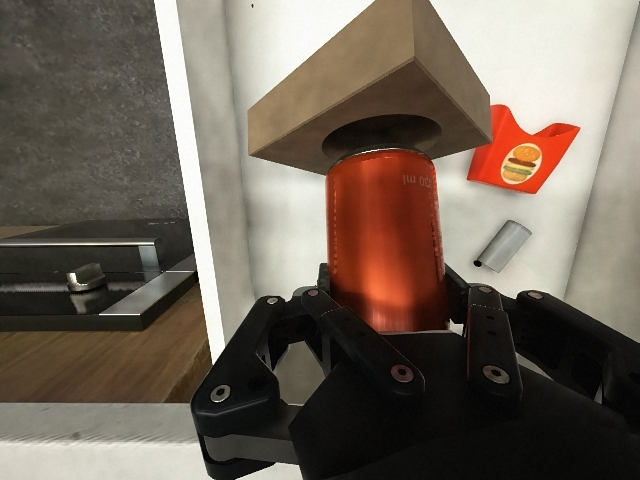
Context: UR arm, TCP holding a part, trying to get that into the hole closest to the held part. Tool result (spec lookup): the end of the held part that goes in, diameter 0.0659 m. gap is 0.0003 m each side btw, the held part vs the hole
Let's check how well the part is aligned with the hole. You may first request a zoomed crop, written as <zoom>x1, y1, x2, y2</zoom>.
<zoom>210, 80, 580, 450</zoom>
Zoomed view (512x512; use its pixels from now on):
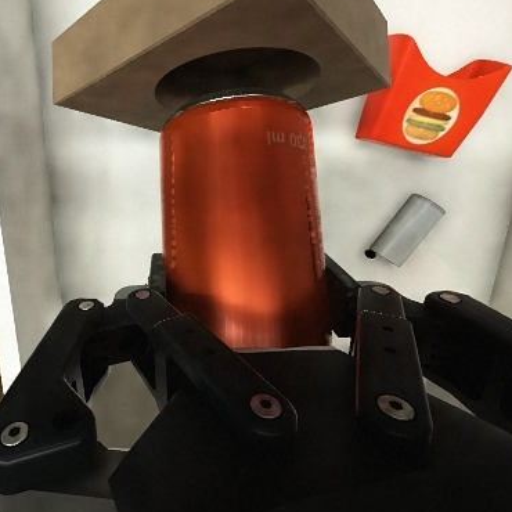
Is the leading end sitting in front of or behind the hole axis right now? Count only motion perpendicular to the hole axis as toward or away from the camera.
behind
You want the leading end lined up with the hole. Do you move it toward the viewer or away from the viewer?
toward
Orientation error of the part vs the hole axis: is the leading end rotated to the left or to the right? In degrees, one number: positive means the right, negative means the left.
-1
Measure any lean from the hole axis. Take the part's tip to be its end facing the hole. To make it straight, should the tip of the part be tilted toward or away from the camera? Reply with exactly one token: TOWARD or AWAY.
TOWARD
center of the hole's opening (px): (233, 89)
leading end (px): (230, 116)
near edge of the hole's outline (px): (232, 49)
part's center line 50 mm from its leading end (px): (237, 225)
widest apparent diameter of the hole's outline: 168 px
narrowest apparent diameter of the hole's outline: 66 px
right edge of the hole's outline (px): (319, 79)
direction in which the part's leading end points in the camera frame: [-0.03, -0.99, 0.14]
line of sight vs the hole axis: 68 degrees
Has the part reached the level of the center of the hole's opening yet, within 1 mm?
no
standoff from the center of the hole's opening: 6.9 mm
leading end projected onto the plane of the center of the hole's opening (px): (229, 101)
